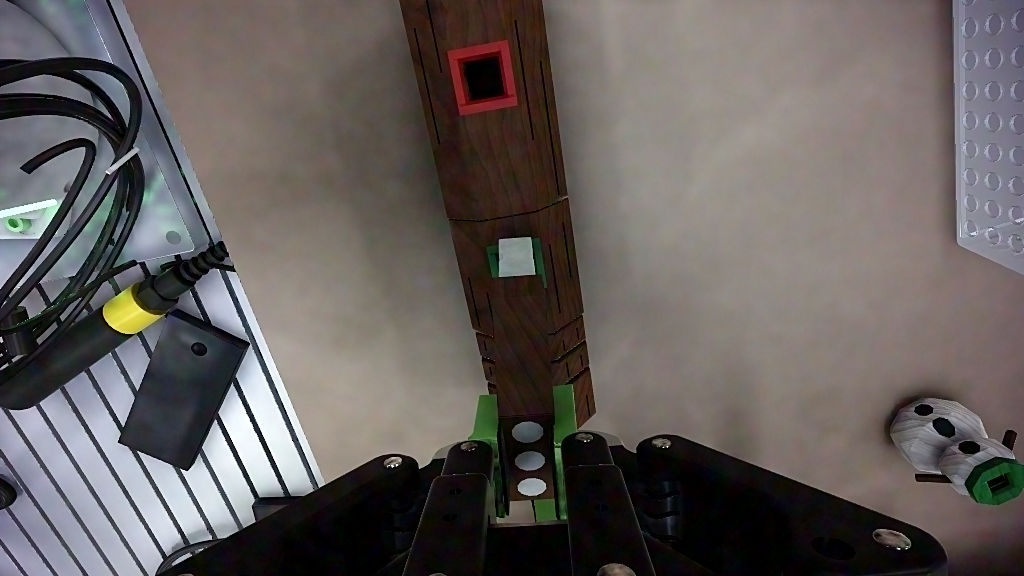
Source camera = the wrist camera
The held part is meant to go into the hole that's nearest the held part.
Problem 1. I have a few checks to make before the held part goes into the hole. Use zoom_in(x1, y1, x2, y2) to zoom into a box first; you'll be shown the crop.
zoom_in(450, 180, 600, 330)
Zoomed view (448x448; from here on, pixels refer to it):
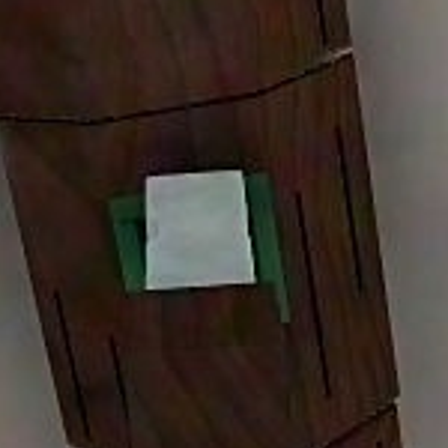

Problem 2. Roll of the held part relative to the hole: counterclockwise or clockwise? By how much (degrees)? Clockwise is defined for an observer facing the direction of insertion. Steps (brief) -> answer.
Across its leading end, its midline runs from [156, 205] to [235, 200]
Matched to the hole, that would run from [157, 209] to [234, 196]
So it's rolled about 6° clockwise
Final answer: Clockwise, 6 degrees

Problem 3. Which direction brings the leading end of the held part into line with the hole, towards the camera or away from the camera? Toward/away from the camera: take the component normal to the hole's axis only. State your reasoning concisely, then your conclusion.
Leading end at [196, 202], hole at [200, 261]
Gap along the axis ≈ 3.8 mm
Pushed straight in, it lands at [195, 194]
Its miss has a component of 67.2 px towards the camera
Scale that way ≈ 7.29 px/mm
Offset = 67.2 / 7.29 = 9.2 mm
Final answer: Away

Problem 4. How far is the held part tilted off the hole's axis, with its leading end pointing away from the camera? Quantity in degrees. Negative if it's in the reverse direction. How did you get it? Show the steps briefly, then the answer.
If it were straight, the held part would be seen about 16° from end-on
It's seen about 29° from end-on
Its tail end leans 29 - 16 = 13° away from the camera, so its leading end points towards the camera
Final answer: -13

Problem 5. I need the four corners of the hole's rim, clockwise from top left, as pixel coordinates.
[138, 220], [244, 201], [261, 302], [157, 319]

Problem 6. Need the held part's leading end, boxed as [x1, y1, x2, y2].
[153, 165, 237, 239]

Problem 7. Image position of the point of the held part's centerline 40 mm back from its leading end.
[207, 387]

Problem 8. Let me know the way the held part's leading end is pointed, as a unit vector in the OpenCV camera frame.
[-0.02, -0.55, 0.83]

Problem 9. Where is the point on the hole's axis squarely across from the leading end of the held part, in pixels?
[201, 270]
